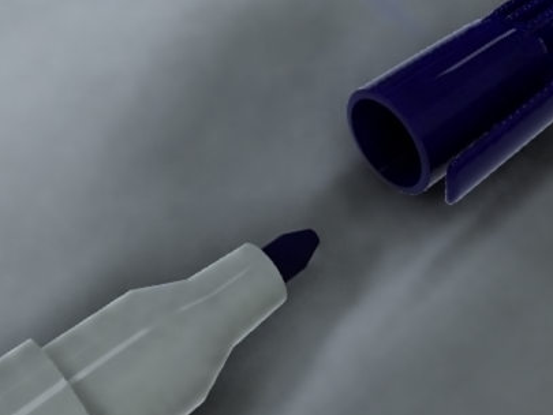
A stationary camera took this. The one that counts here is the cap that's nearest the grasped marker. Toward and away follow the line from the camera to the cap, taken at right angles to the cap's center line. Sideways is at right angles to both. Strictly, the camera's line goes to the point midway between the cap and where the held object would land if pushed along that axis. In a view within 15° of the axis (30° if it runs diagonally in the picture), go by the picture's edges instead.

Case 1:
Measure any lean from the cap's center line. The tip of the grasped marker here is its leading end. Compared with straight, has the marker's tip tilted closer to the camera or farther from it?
Farther from the camera.

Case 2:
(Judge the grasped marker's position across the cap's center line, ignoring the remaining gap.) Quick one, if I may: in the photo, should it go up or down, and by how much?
Up, 4 mm

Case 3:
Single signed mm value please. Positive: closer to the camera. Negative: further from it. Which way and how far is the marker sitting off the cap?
6

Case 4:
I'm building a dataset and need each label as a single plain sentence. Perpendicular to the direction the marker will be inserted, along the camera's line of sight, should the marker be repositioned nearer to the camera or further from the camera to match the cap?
It should be repositioned further from the camera.
